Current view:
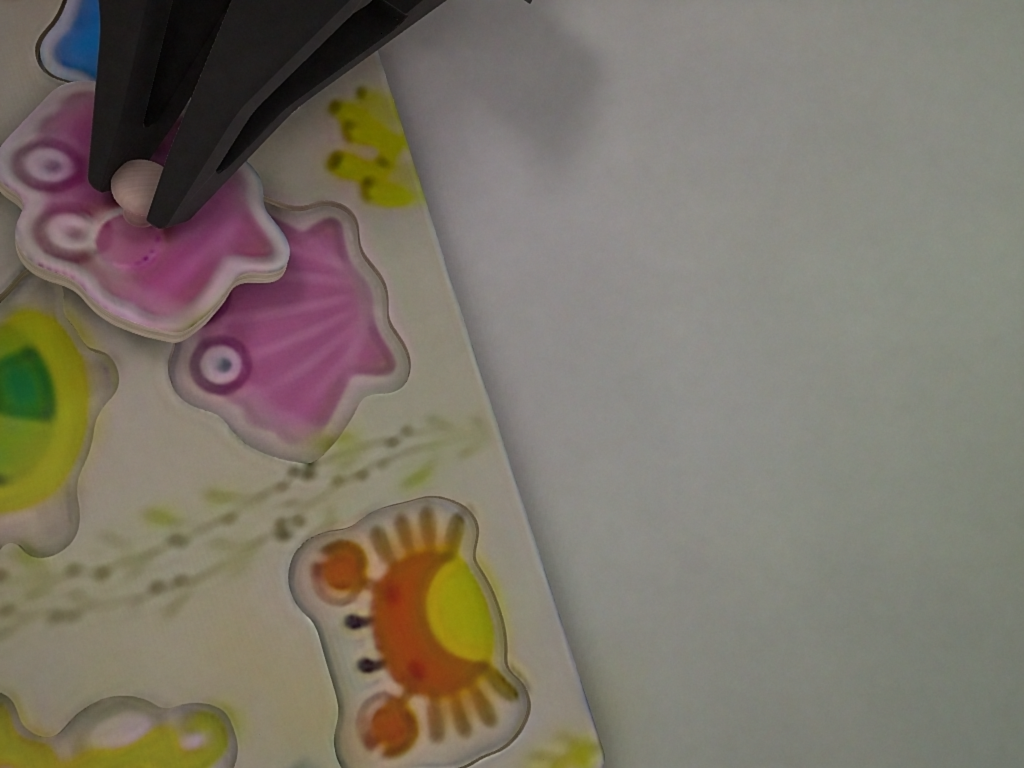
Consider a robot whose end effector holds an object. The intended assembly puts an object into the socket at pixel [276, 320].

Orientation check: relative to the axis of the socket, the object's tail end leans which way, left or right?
right
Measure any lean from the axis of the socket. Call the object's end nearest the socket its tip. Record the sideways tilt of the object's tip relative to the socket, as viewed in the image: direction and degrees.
Left, 11°
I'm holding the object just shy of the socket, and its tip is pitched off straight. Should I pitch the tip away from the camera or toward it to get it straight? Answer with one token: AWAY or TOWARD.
AWAY
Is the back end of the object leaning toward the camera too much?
No
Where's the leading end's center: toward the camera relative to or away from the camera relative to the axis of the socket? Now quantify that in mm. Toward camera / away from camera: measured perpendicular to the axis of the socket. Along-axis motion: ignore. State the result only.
away, 21.6 mm
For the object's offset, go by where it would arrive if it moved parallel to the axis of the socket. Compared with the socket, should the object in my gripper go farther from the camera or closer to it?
It should go closer to the camera.
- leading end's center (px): [141, 209]
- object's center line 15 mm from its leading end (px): [146, 161]
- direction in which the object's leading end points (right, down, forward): [-0.34, 0.50, 0.79]
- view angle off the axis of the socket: 16 degrees
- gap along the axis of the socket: 19.7 mm
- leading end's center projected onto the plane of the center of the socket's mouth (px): [150, 241]
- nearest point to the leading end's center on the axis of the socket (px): [277, 294]
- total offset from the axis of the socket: 33.2 mm
